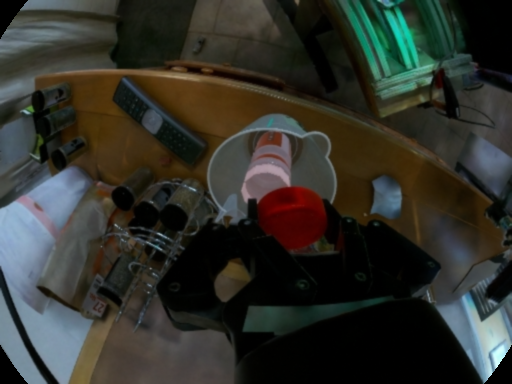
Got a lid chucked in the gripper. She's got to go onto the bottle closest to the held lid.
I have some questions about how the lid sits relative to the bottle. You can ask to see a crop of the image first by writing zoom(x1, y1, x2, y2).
zoom(220, 110, 380, 270)
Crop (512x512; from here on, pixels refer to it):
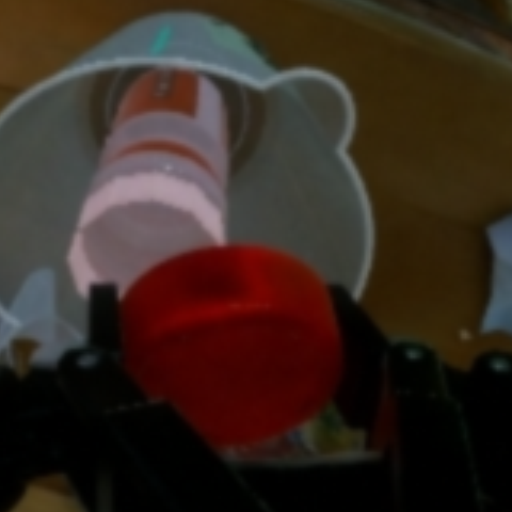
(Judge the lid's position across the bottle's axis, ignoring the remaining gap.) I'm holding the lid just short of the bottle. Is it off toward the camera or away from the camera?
It's off toward the camera.
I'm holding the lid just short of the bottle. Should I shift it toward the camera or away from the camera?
I should shift it away from the camera.
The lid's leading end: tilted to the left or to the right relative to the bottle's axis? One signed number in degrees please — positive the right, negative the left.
-6
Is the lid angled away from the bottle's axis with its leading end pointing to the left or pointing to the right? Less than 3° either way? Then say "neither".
Left
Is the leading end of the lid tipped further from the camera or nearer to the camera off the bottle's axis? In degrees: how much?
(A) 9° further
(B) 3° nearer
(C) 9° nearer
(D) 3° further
C
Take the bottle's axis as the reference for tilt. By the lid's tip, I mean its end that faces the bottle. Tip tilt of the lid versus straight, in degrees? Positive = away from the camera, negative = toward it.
-9°
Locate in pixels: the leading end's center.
[223, 326]
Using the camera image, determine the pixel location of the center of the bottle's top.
[146, 266]
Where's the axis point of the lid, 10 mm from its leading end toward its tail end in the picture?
[227, 357]
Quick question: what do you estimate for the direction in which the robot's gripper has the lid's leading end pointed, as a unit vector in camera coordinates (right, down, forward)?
[0.01, -0.68, 0.73]
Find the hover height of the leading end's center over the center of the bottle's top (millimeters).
36.7
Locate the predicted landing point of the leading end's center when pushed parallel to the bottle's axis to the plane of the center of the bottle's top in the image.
[222, 246]
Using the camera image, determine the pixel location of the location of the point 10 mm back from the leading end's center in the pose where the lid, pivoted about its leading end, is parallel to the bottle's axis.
[223, 352]
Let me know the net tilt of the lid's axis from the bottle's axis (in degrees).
11
